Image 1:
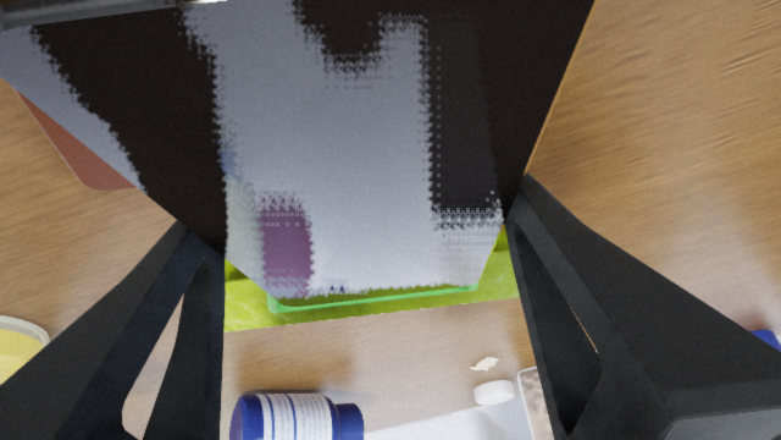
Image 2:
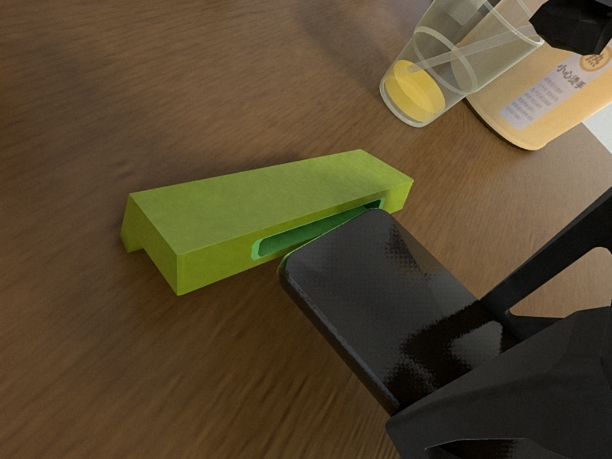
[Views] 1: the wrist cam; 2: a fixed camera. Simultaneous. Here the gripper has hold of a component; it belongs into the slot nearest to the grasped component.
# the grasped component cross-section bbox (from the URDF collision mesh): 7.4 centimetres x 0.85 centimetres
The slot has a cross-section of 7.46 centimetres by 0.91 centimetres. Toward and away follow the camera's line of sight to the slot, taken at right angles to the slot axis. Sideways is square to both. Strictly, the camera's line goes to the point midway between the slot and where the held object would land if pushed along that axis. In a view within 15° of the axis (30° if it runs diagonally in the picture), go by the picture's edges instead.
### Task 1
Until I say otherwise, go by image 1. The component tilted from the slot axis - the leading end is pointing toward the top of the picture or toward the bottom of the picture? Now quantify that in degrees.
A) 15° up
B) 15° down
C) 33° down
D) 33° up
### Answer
B

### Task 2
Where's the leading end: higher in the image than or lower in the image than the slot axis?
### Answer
Higher

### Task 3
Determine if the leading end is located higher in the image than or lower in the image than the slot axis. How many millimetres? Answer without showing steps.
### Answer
1.0 mm higher

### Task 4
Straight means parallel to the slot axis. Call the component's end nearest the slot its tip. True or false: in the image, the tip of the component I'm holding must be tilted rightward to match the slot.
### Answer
False

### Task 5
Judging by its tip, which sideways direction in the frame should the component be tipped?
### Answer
Left

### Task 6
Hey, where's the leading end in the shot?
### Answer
[380, 286]

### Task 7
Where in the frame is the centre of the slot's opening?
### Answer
[374, 288]

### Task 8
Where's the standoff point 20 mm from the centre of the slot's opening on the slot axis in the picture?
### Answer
[379, 291]

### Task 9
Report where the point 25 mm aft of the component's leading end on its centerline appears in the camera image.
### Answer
[375, 269]

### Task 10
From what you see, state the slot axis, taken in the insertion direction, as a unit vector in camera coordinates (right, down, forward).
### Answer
[-0.10, 0.08, 0.99]

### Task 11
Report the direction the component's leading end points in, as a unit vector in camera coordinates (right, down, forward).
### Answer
[0.06, 0.34, 0.94]

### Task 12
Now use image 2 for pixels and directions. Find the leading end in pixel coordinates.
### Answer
[330, 232]

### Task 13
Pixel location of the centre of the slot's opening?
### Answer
[327, 224]

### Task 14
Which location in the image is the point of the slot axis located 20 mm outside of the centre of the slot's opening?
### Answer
[359, 250]

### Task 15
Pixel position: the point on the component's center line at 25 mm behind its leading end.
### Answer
[370, 274]

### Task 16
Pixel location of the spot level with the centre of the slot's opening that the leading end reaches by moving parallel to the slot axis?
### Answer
[323, 227]

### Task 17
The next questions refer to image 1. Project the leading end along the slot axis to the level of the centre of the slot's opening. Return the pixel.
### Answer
[379, 286]

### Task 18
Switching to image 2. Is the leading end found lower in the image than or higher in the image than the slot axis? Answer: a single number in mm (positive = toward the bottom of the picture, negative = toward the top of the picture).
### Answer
1.8

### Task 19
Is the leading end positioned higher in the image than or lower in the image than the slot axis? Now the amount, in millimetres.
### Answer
1.8 mm lower
